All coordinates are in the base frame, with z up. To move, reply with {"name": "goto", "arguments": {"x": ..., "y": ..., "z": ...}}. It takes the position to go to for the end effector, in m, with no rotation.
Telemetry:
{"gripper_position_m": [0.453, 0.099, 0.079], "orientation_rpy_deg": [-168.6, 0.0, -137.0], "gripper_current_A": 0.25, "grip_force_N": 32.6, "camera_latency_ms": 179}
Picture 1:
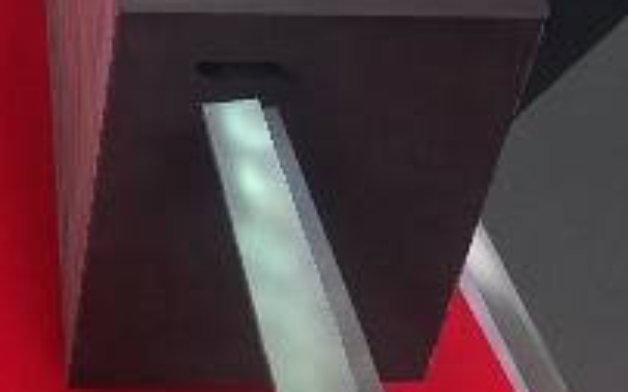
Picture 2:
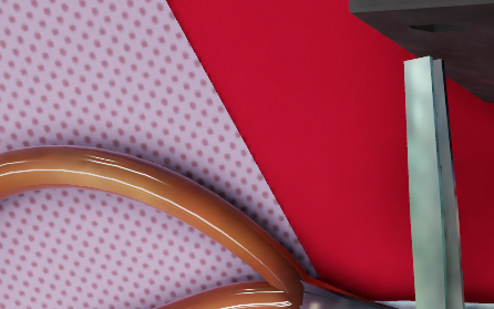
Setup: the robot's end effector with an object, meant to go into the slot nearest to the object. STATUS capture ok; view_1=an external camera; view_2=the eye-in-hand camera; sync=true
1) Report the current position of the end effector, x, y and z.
[0.453, 0.099, 0.079]
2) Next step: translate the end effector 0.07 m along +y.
{"name": "goto", "arguments": {"x": 0.453, "y": 0.169, "z": 0.079}}
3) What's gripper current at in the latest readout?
0.25 A
